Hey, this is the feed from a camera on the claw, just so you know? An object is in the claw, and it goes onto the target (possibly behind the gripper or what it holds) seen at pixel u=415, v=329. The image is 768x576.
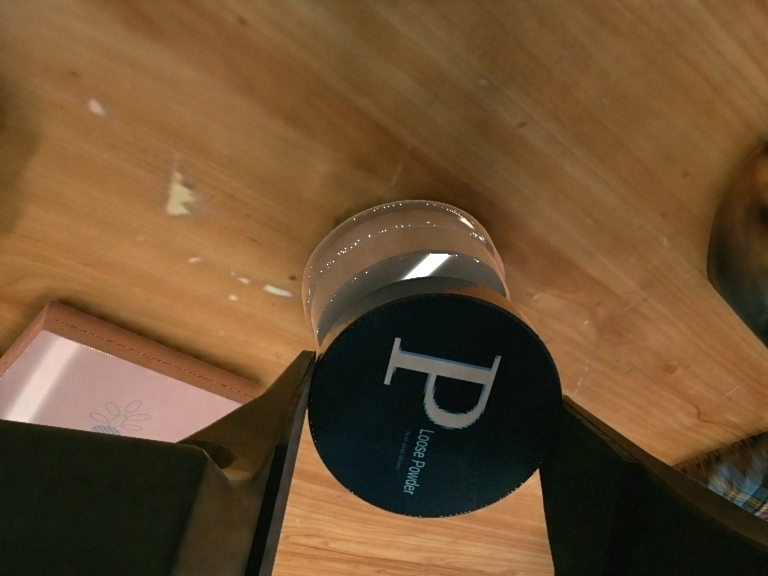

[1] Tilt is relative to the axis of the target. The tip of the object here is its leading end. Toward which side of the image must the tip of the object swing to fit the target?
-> Left
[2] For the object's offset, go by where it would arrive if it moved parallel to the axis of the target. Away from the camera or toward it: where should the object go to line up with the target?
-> Toward it
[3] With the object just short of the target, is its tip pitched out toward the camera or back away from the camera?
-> Back away from the camera
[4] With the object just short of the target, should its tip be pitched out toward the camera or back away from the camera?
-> Out toward the camera
